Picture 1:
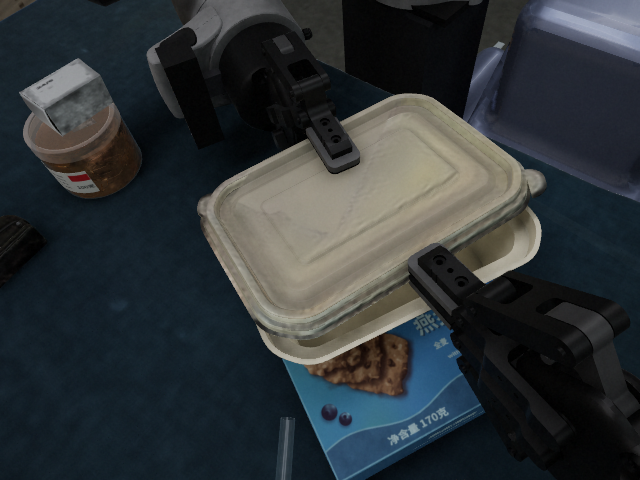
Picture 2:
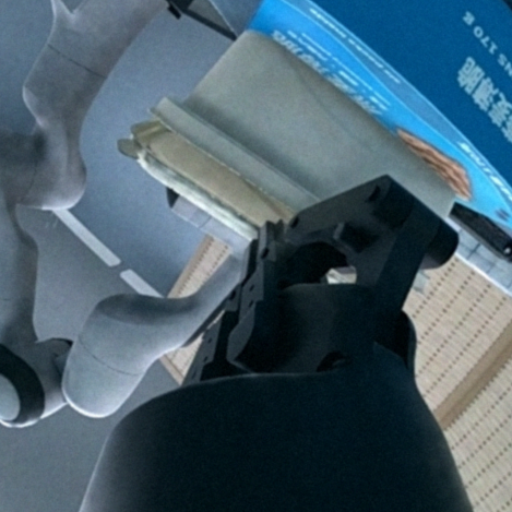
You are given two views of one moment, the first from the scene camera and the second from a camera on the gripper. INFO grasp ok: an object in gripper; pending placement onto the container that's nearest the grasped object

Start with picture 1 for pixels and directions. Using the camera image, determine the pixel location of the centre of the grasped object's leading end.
(360, 200)

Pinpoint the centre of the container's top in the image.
(375, 227)

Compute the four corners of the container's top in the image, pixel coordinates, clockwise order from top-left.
(207, 211), (444, 112), (564, 245), (280, 384)

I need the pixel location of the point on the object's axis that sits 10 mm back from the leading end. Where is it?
(359, 189)

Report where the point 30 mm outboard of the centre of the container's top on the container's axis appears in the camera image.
(376, 197)

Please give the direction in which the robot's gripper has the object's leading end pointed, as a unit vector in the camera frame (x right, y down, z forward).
[0.14, 0.59, 0.79]

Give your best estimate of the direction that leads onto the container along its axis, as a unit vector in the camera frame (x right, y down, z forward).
[0.08, 0.53, 0.84]

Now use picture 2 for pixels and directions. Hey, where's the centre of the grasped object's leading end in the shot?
(276, 200)

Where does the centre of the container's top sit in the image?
(288, 194)

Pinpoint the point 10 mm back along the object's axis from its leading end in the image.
(267, 212)

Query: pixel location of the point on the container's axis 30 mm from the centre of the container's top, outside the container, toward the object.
(259, 235)

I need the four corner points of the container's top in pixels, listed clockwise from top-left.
(137, 109), (166, 104), (360, 236), (441, 312)

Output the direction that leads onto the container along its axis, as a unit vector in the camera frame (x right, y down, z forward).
[0.58, -0.80, -0.16]

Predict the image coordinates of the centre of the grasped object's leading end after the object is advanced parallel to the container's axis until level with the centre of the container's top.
(284, 189)

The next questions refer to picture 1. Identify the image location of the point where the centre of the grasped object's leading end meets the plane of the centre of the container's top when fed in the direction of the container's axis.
(360, 208)

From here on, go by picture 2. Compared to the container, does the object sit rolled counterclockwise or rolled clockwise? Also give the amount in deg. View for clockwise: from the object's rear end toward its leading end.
6° counterclockwise

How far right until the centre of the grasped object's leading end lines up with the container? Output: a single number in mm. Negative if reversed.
3.8

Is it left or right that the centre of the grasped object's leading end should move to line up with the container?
right

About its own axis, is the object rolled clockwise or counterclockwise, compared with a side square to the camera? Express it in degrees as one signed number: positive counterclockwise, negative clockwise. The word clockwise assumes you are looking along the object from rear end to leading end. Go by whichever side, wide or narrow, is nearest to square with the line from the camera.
-11

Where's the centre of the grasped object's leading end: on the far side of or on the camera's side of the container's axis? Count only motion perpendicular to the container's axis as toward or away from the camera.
far side

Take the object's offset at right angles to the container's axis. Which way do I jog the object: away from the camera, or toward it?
toward

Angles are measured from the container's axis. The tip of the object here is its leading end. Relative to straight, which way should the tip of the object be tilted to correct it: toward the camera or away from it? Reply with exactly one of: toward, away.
away

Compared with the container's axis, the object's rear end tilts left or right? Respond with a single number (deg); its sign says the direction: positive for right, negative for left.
-1

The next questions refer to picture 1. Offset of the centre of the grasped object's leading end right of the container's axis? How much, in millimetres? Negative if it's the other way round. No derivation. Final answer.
-9.3

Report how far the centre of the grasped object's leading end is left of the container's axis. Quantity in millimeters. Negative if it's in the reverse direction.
9.3
